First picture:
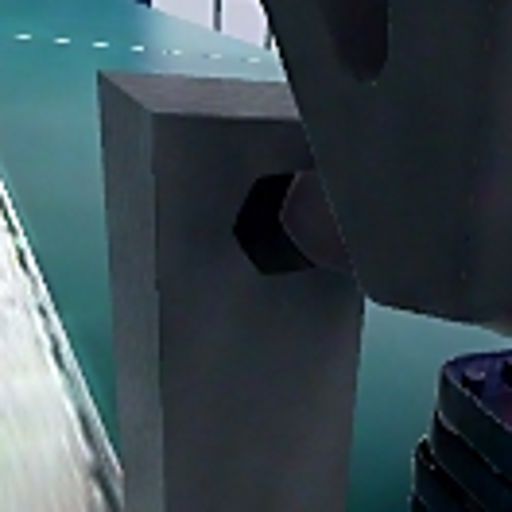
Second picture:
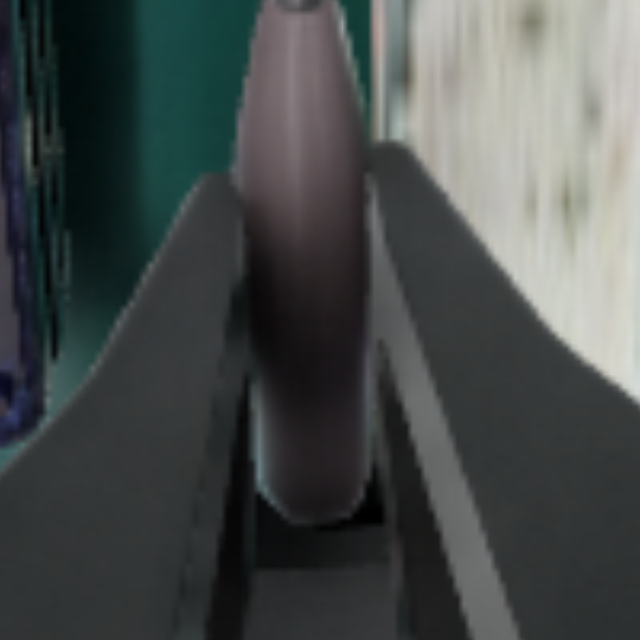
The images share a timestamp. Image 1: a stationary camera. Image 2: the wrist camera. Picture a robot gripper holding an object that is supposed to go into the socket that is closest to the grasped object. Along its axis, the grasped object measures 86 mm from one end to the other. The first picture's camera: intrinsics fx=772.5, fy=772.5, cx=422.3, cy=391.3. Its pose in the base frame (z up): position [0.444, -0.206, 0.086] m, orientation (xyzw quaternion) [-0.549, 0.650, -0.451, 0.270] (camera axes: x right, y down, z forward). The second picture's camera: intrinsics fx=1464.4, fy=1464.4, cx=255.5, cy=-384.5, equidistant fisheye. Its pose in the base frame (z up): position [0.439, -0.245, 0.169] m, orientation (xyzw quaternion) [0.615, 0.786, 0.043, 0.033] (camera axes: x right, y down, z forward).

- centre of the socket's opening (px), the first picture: (287, 224)
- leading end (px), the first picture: (316, 211)
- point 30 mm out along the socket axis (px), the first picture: (433, 340)
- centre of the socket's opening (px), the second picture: (344, 490)
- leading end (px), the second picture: (315, 494)
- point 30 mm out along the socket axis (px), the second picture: (341, 214)
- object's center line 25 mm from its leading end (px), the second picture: (309, 297)
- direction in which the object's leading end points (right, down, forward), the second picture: [0.04, 0.96, 0.28]
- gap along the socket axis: 1.3 mm
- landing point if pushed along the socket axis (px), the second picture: (315, 504)
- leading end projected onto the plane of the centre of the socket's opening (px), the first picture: (311, 207)

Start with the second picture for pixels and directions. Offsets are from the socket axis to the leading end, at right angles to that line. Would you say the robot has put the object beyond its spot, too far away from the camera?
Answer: No

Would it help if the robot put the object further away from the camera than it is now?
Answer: Yes

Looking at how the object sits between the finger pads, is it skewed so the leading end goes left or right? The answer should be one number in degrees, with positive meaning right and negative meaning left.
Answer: 0

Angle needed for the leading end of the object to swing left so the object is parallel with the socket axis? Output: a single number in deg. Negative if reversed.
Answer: 0

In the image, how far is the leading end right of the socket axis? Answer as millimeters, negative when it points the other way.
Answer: -2.6

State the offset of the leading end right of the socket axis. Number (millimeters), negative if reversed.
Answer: -2.6

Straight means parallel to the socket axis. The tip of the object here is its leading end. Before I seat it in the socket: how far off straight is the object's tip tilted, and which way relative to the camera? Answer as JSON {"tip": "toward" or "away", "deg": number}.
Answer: {"tip": "away", "deg": 10}

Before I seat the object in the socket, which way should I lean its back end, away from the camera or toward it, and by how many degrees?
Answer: Away from the camera, by 10 degrees.
